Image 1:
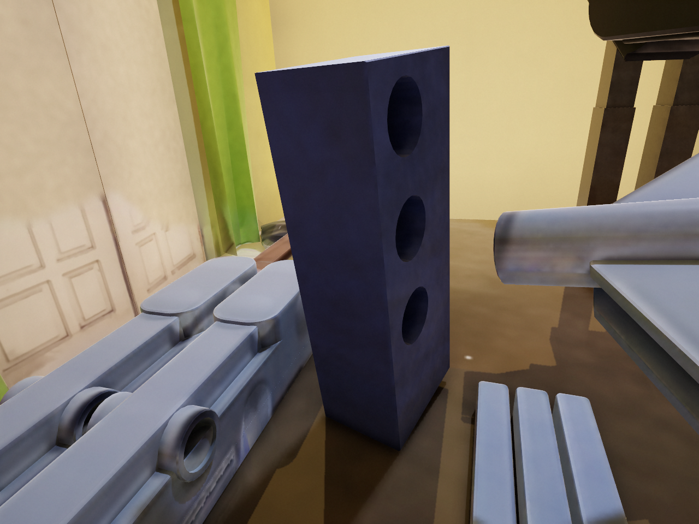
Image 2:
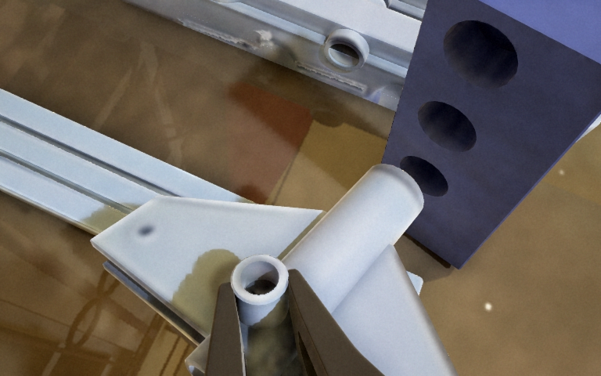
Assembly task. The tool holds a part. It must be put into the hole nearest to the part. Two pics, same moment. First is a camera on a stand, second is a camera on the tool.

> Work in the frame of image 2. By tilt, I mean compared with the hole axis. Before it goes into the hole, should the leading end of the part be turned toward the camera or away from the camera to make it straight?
toward

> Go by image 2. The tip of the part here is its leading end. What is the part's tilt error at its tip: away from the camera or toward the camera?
The tip is off by 11° away from the camera.

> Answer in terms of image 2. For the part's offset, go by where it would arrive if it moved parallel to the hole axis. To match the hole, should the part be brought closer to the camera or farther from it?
Closer

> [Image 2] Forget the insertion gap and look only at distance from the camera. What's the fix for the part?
Move it toward the camera.

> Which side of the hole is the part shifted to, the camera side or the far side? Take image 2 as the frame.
The far side, 2.0 mm.
